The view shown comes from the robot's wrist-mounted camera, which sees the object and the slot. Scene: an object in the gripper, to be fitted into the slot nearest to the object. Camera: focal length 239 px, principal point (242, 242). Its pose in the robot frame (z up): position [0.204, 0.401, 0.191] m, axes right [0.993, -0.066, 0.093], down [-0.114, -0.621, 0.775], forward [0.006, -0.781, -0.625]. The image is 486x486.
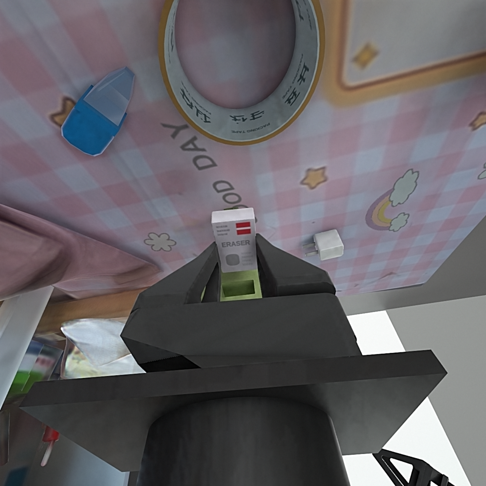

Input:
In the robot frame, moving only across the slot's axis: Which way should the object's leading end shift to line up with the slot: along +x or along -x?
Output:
-x

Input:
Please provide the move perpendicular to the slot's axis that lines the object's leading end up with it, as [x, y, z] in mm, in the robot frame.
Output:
[-4.0, 0.0, 1.0]

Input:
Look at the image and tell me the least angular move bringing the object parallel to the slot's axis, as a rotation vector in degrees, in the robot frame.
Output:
[7, 0, 0]

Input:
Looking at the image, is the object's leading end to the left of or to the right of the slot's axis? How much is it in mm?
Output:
Right, 4 mm

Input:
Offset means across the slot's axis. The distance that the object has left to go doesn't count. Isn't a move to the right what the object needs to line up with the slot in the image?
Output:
No

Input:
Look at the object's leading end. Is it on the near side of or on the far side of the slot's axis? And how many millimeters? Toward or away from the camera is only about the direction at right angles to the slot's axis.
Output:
Far side, 1 mm

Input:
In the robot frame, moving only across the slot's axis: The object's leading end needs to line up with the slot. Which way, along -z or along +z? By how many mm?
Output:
+z, 1 mm

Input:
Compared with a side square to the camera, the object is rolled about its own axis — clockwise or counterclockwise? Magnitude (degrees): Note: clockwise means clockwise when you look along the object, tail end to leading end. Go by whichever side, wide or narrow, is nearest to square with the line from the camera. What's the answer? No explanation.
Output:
Clockwise, 3°

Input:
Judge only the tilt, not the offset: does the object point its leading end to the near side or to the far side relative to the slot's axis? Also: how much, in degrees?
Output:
Near side, 7°

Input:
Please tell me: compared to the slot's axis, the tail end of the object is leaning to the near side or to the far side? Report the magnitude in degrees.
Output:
Far side, 7°

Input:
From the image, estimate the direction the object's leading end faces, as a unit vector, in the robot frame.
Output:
[0.00, -0.99, 0.12]

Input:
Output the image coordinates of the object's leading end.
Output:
(239, 265)

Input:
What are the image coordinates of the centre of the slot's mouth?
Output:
(237, 288)

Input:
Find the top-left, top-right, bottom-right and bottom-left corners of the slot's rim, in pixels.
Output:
(221, 283), (253, 279), (255, 293), (221, 297)

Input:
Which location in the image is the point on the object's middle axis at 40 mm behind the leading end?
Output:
(233, 222)

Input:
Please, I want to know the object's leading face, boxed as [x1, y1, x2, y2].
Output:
[222, 258, 257, 273]

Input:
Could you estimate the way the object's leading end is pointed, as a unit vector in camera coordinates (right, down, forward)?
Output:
[0.08, 0.71, 0.70]

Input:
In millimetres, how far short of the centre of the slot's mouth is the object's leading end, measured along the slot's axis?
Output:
32 mm

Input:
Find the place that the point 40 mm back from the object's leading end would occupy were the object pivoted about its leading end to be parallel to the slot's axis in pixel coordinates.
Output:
(234, 228)

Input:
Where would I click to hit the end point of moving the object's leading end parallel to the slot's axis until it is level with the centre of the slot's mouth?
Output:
(242, 286)

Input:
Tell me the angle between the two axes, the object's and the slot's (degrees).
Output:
7°

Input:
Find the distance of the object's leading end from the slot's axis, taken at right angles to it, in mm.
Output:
4 mm
